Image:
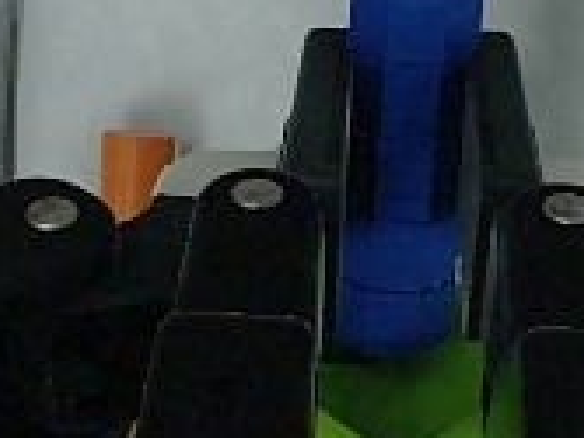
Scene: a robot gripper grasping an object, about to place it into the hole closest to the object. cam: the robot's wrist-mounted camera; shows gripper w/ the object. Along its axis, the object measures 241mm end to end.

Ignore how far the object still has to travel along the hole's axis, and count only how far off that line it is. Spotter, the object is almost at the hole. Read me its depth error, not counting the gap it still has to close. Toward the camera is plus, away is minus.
+1.8 mm
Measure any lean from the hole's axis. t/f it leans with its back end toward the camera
false
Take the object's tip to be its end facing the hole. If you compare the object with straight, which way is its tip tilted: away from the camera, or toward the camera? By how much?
Toward the camera, 4 degrees
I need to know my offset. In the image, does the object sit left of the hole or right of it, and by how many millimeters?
Right of it, 5.9 mm
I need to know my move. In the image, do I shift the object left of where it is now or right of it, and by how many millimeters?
Left of it, 5.9 mm
